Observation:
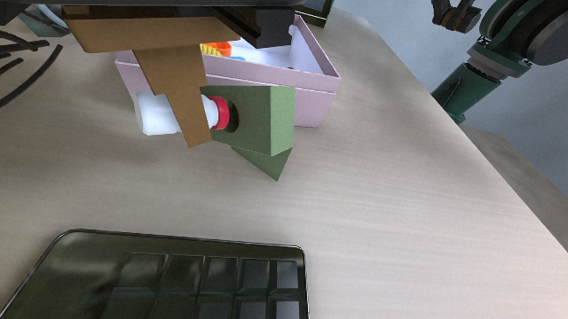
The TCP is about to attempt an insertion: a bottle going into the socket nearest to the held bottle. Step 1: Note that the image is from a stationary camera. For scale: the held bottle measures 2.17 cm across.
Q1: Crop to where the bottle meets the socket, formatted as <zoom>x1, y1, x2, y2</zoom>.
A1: <zoom>120, 30, 270, 180</zoom>
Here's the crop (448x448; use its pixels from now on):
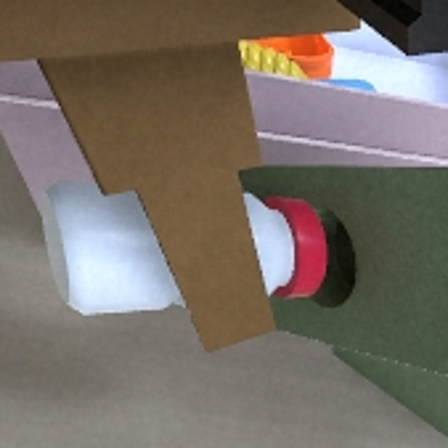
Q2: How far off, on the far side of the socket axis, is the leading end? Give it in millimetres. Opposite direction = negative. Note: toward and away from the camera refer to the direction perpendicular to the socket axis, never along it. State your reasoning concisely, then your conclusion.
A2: Leading end at [305, 248], socket at [320, 258]
Gap along the axis ≈ 4.8 mm
Pushed straight in, it lands at [322, 246]
Its miss has a component of 4.0 px closer to the camera
Scale that way ≈ 2.79 px/mm
Offset = 4.0 / 2.79 = 1.4 mm
=> -1.4
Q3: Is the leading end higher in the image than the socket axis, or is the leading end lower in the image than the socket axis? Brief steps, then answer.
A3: Leading end at [305, 248], socket at [320, 258]
Gap along the axis ≈ 4.8 mm
Pushed straight in, it lands at [322, 246]
Its miss has a component of 11.2 px up in the image
Scale that way ≈ 4.51 px/mm
Offset = 11.2 / 4.51 = 2.5 mm
=> Higher
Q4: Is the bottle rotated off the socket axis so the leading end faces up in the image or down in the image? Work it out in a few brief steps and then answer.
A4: Leading end at [305, 248]
30 mm back along its center line: [151, 248]
If it were straight, that would be at [166, 264]
The difference has a component of 18.7 px up in the image
At about 5.86 px/mm, that's 18.7 / 5.86 = 3.2 mm
Its tail end leans asin(3.2 / 30) = 6° that way, so its leading end points down in the image
=> Down
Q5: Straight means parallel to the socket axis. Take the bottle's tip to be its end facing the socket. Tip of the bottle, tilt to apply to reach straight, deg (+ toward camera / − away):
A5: -10°
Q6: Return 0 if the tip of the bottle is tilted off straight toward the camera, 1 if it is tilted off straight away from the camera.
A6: 0
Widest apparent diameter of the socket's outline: 105 px
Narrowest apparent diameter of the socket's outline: 64 px
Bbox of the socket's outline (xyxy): [288, 204, 356, 308]
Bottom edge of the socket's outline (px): [331, 308]
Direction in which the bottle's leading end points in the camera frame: [0.70, -0.18, 0.69]
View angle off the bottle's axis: 63°
